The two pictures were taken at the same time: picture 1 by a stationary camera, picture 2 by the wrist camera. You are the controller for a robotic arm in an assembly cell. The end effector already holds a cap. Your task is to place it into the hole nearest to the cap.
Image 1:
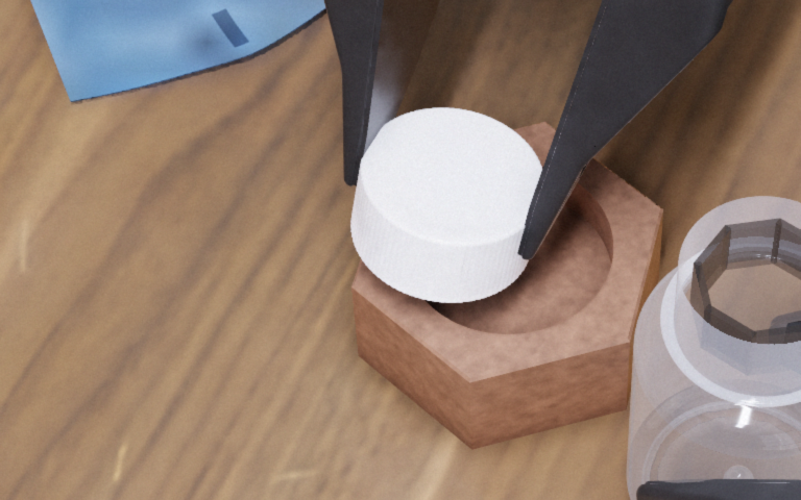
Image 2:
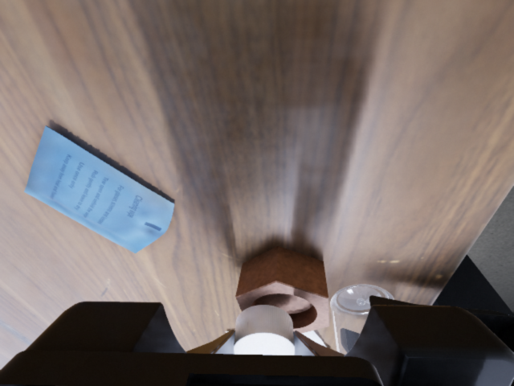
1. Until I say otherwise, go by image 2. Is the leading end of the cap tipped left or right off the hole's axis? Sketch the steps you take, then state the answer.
Leading end at [264, 324]
10 mm back along its center line: [264, 339]
If it were straight, that would be at [262, 341]
The difference has a component of 1.6 px right
At about 1.64 px/mm, that's 1.6 / 1.64 = 1.0 mm
Its back end leans asin(1.0 / 10) = 6° that way, so its leading end points left
So: Left
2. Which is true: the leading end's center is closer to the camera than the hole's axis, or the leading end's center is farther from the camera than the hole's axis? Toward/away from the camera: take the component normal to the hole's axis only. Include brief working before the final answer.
Image 2: leading end at [264, 324], hole at [283, 312]
Image 1: leading end at [441, 233], hole at [508, 246]
Let g be the gap along the axis, d the offset away from image 2's camera, and s the offset to the right in image 2
s ≈ -12.0 mm
In image 2 it looks 7.9 mm out along the axis: 0.88 g + 0.47 d + 0.02 s = 7.9
In image 1 it looks 2.9 mm out along the axis: 0.57 g - 0.75 d - 0.34 s = 2.9
Solving: g = 6.0 mm, d = 6.1 mm
So: Farther
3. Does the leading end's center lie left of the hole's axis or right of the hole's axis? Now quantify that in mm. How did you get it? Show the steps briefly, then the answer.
Leading end at [264, 324], hole at [283, 312]
Gap along the axis ≈ 5.9 mm
Pushed straight in, it lands at [264, 315]
Its miss has a component of 18.3 px left
Scale that way ≈ 1.52 px/mm
Offset = 18.3 / 1.52 = 12.0 mm
So: Left, 12.0 mm
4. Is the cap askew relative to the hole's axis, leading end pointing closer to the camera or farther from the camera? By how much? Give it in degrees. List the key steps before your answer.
Leading end at [264, 324]
10 mm back along its center line: [264, 339]
If it were straight, that would be at [262, 341]
The difference has a component of 1.3 px closer to the camera
At about 0.74 px/mm, that's 1.3 / 0.74 = 1.8 mm
Its back end leans asin(1.8 / 10) = 10° that way, so its leading end points farther from the camera
So: Farther, 10°
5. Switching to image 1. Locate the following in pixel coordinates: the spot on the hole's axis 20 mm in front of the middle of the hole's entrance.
[507, 188]
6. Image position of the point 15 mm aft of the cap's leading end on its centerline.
[451, 183]
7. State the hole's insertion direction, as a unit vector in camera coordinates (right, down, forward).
[0.04, 0.56, 0.82]
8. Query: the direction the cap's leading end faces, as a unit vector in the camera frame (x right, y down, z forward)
[-0.12, 0.65, 0.75]
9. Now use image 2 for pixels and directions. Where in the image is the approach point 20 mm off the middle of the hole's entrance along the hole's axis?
[282, 346]
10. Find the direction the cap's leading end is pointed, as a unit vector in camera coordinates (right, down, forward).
[0.03, -0.43, 0.90]
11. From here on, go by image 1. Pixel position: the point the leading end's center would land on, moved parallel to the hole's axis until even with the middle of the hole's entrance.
[442, 249]
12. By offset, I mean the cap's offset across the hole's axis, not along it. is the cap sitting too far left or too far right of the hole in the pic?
too far left
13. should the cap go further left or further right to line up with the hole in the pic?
further right
